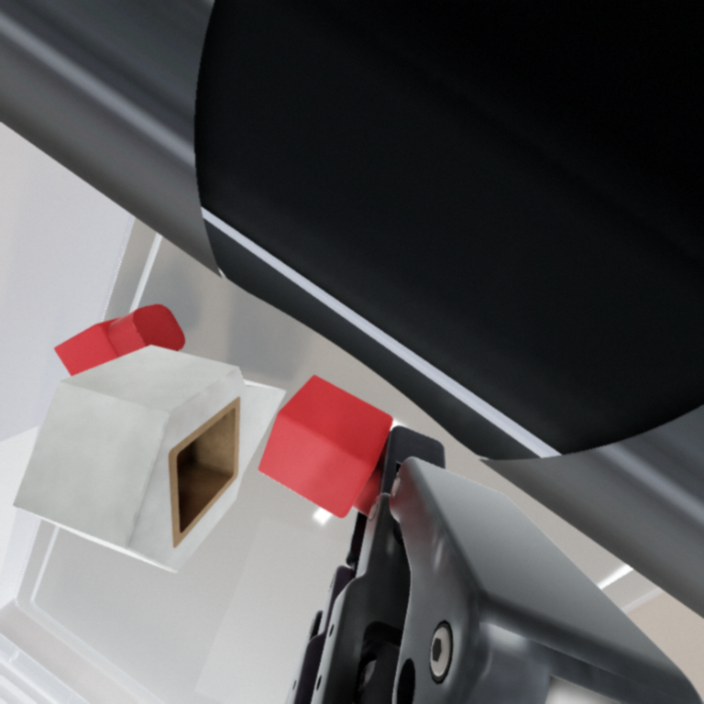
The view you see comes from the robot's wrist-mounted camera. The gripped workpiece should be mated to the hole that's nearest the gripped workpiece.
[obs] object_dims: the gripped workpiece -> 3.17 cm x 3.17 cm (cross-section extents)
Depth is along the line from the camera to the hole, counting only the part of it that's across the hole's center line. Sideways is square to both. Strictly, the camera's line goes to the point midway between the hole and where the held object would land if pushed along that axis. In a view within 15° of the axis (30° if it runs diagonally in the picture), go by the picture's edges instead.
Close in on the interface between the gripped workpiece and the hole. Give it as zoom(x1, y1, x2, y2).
zoom(70, 270, 420, 620)
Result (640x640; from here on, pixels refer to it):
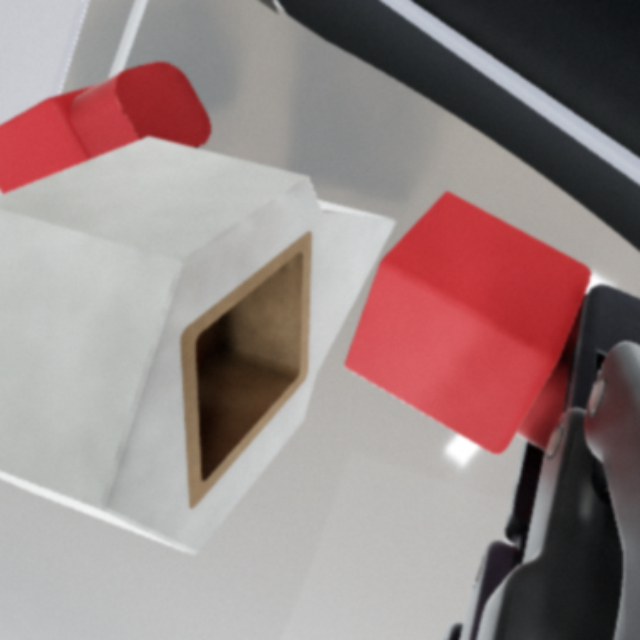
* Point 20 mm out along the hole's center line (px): (340, 385)
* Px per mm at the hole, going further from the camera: 2.2

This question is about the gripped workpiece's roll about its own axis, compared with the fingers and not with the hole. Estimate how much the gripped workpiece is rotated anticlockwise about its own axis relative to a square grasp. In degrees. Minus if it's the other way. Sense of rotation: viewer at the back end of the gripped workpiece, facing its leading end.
-0.3

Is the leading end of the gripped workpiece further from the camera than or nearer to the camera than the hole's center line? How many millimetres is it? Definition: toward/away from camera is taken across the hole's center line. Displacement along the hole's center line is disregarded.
Further, 1.1 mm

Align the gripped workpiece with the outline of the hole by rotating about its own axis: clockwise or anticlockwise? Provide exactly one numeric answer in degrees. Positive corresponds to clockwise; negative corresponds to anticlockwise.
4.9

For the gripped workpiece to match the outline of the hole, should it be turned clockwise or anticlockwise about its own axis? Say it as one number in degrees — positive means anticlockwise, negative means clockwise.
-4.9
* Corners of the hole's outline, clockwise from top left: (195, 337), (303, 248), (300, 374), (201, 485)
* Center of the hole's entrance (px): (255, 358)

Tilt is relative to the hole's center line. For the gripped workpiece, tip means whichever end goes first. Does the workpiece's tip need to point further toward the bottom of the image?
Yes

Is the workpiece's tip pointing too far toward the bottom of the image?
No
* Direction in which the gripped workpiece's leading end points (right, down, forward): [-0.88, -0.46, 0.12]

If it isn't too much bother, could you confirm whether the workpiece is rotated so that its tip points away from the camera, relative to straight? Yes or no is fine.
No

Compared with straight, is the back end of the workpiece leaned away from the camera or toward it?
Away from the camera
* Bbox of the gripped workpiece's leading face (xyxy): [341, 187, 448, 369]
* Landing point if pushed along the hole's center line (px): (300, 248)
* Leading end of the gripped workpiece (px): (397, 274)
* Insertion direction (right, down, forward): [-0.96, -0.22, 0.20]
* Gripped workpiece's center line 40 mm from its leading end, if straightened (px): (573, 323)
